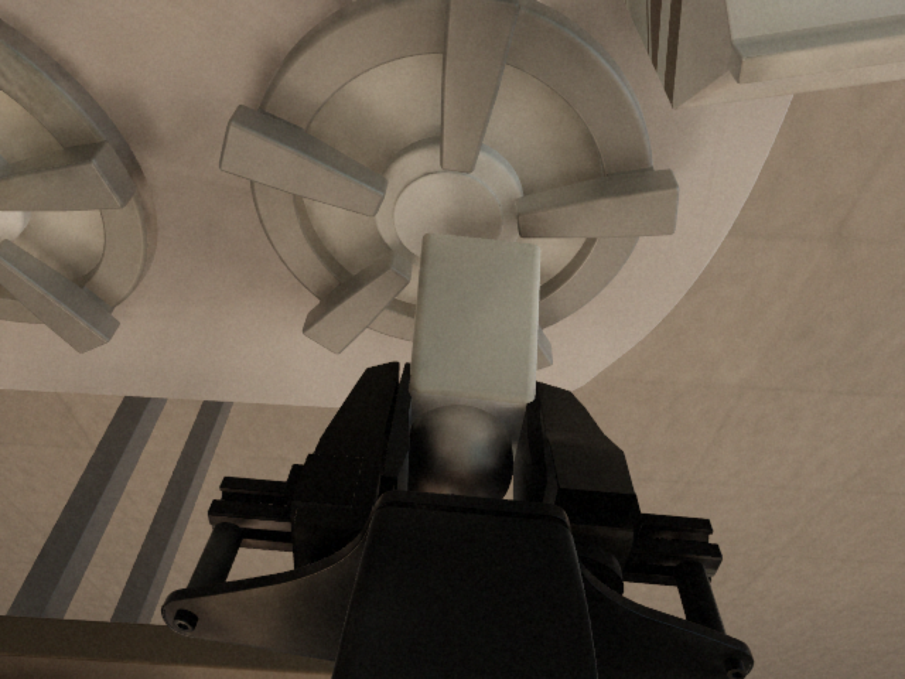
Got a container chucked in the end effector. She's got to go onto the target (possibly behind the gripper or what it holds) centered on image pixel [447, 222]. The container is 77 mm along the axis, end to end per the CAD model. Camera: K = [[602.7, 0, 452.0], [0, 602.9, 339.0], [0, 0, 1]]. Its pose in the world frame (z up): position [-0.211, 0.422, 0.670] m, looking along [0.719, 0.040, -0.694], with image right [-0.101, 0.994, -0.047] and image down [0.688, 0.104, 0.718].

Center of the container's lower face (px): (475, 282)
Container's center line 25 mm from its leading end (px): (471, 341)
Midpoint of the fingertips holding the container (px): (468, 397)
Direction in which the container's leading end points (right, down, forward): [0.07, -0.72, 0.69]
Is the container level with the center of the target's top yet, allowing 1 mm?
No
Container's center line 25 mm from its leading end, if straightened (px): (473, 340)
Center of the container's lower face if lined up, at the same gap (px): (444, 263)
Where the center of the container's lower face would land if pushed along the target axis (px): (476, 241)
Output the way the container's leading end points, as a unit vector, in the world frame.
[-0.01, 0.02, -1.00]
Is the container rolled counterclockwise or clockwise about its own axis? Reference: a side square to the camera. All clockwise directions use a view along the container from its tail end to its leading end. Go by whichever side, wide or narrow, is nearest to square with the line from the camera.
Clockwise
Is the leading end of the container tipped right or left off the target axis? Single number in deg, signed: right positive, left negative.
1.2
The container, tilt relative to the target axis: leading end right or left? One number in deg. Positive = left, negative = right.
-1.2
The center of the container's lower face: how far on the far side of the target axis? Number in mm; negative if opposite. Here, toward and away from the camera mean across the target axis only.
7
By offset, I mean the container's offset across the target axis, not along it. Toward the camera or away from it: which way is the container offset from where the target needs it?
Away
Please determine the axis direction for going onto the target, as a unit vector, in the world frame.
[0.00, 0.00, -1.00]
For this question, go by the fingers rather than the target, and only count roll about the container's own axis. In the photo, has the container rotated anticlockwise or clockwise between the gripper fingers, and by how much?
It has rotated 1.7° clockwise between the fingers.
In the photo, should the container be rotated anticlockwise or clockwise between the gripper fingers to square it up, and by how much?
It should be rotated 1.7° anticlockwise between the fingers.
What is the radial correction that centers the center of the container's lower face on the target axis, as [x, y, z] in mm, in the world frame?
[-6.4, -10.4, 0.0]
